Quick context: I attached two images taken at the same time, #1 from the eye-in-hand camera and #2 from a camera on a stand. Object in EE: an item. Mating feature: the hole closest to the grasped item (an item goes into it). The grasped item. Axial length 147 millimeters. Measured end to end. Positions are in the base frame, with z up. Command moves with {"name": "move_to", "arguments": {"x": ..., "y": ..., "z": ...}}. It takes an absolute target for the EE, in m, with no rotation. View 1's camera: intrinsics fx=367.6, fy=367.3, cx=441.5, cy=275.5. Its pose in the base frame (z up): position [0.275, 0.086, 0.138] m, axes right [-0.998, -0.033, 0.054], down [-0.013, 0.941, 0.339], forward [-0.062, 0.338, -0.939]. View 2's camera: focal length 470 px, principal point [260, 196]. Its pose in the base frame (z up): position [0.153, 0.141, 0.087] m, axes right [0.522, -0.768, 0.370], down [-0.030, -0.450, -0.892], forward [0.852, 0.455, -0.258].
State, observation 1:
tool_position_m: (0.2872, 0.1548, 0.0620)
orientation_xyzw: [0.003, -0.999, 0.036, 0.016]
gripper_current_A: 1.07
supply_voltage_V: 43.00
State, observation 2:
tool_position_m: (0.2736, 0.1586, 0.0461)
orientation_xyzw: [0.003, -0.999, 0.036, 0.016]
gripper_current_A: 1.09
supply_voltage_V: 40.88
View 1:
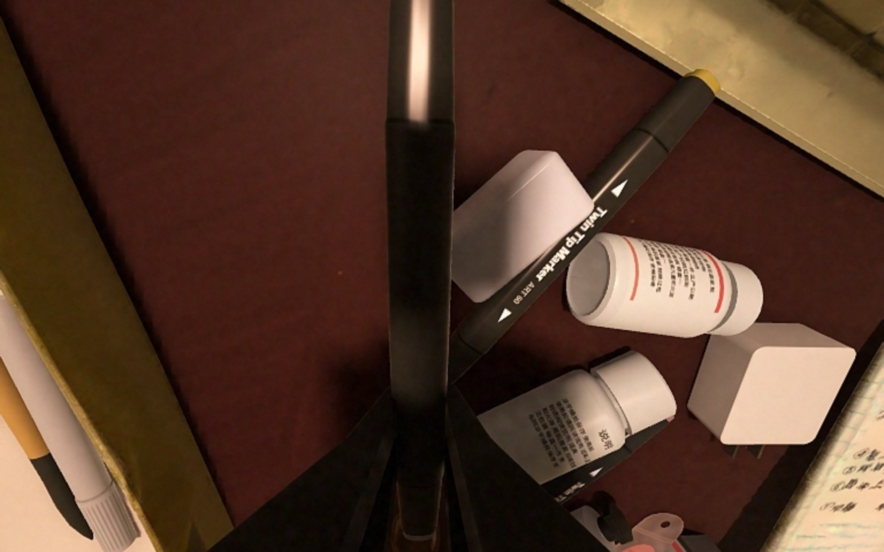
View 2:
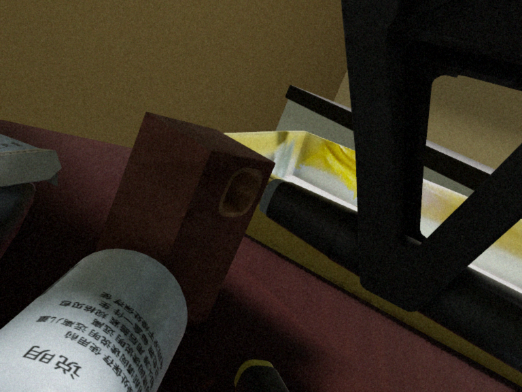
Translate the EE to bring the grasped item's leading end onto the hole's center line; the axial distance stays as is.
{"name": "move_to", "arguments": {"x": 0.2738, "y": 0.1586, "z": 0.0415}}

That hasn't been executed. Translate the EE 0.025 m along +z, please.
{"name": "move_to", "arguments": {"x": 0.2736, "y": 0.1586, "z": 0.0711}}

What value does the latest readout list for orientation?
[0.003, -0.999, 0.036, 0.016]
